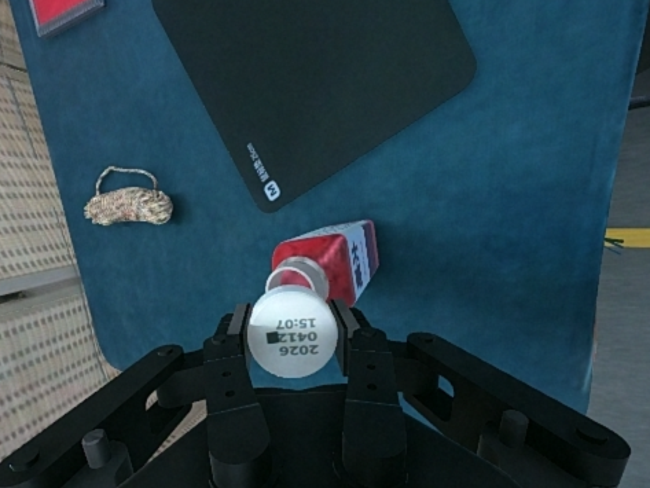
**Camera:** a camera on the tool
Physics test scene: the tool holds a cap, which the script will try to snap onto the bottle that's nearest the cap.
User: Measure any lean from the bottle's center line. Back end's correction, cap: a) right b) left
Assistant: b
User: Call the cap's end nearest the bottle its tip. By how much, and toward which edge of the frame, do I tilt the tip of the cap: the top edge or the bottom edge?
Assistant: 8° toward the top edge
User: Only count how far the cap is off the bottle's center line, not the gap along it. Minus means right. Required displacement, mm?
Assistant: 18.1 mm
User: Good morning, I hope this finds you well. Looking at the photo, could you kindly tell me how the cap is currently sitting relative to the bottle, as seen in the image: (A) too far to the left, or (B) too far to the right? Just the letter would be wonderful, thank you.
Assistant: B
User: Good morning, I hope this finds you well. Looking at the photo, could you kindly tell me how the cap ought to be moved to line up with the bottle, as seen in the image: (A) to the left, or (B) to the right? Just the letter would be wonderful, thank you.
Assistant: A
